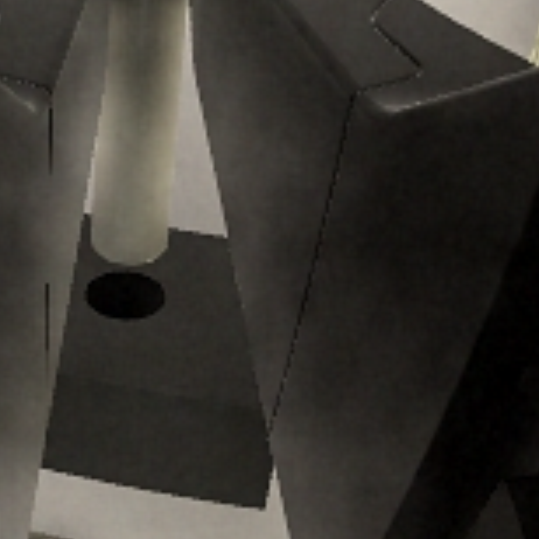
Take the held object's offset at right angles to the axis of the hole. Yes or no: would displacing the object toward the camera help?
No
